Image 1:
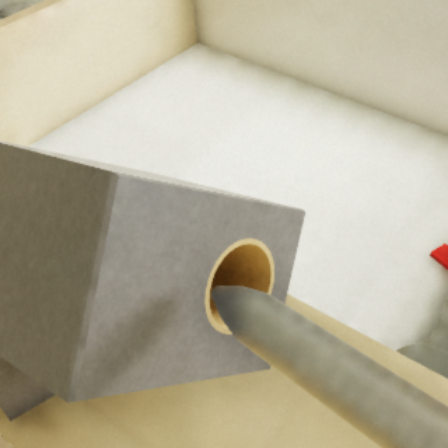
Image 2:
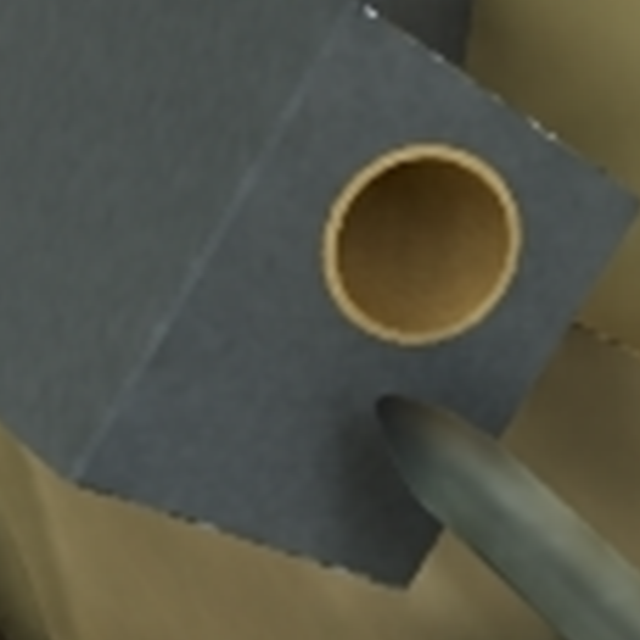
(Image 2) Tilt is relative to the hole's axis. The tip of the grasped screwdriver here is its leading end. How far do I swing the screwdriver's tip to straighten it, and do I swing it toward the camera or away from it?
8.4°, away from the camera
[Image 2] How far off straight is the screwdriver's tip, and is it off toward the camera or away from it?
8.4°, toward the camera
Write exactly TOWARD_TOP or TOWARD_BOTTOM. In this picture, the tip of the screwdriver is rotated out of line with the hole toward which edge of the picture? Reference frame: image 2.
TOWARD_TOP
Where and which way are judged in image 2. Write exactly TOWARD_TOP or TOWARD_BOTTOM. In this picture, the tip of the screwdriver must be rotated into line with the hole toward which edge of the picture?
TOWARD_BOTTOM
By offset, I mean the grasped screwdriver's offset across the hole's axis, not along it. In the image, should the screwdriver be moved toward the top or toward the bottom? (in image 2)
Top
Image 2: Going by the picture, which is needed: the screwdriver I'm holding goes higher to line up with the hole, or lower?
higher
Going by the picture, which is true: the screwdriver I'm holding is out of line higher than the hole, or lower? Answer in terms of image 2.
lower
